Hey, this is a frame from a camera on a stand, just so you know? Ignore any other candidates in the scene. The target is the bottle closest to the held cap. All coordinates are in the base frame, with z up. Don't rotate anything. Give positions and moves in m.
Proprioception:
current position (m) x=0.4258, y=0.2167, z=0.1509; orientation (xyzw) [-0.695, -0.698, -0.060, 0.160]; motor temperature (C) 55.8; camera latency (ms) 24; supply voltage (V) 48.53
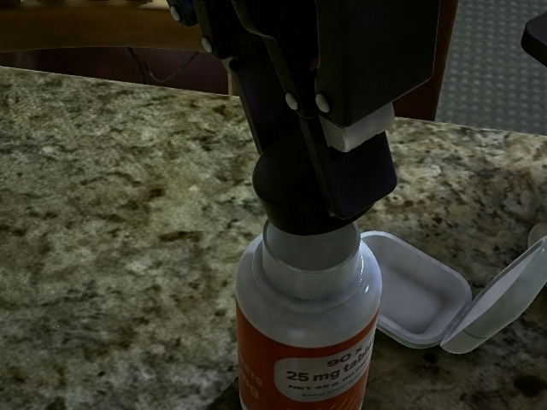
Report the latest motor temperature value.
55.8 C
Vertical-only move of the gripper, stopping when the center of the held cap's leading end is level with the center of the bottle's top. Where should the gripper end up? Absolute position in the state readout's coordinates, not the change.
x=0.4258, y=0.2167, z=0.1390
